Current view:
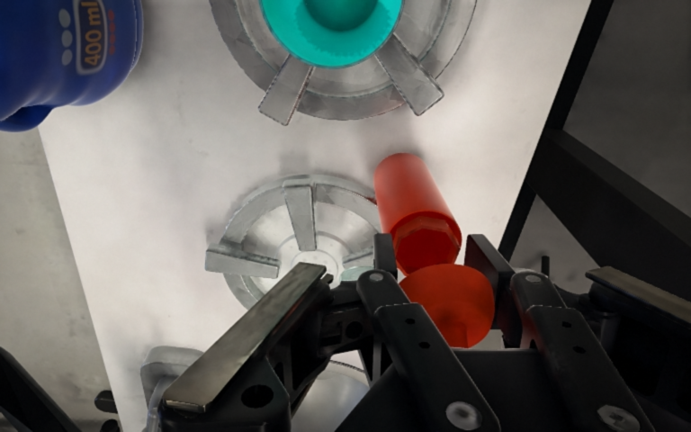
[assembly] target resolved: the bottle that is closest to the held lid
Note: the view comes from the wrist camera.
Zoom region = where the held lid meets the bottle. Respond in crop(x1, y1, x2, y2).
crop(320, 110, 570, 360)
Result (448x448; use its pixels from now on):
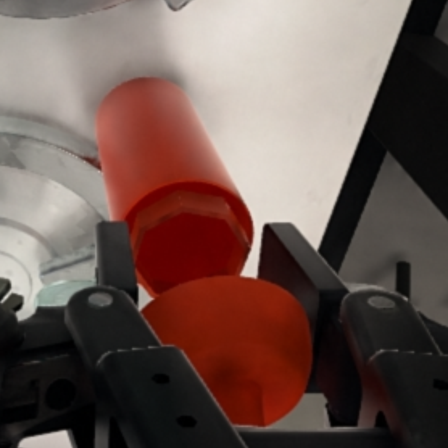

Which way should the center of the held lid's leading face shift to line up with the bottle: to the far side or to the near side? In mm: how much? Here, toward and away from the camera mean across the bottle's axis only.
Far side, 5 mm

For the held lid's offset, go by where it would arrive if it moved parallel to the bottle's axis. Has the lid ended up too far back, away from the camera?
No

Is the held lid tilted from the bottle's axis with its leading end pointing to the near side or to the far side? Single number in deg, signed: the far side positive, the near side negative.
-8

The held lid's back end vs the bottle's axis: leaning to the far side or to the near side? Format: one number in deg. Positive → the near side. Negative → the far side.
-8

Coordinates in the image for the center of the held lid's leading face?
(215, 339)

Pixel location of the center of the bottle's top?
(188, 258)

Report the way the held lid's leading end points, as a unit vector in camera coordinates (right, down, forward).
[0.01, -0.61, 0.79]

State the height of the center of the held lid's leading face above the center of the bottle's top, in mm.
35 mm

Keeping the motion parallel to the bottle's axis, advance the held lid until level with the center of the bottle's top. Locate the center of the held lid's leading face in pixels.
(190, 240)

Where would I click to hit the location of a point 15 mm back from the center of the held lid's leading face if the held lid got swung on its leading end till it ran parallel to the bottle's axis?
(229, 396)
